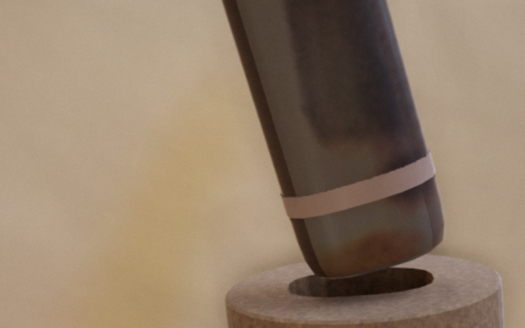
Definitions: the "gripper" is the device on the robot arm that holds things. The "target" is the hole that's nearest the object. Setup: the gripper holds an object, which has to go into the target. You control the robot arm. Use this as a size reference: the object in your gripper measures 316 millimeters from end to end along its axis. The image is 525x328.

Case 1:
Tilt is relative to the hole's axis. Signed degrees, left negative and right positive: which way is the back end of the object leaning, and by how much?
-11.5°
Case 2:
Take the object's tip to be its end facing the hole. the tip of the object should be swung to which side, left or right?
left
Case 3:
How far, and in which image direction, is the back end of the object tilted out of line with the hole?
11.5° to the left
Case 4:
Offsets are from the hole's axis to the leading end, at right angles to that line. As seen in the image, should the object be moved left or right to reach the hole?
Left
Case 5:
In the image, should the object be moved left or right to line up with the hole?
Left
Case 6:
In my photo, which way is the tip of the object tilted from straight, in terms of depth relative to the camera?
Away from the camera
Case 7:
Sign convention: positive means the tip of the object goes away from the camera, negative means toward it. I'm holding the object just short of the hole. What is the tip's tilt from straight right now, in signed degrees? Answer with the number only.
7.0
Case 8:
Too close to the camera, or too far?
Too close.
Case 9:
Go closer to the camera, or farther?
Farther.
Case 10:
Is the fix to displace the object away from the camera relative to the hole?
Yes
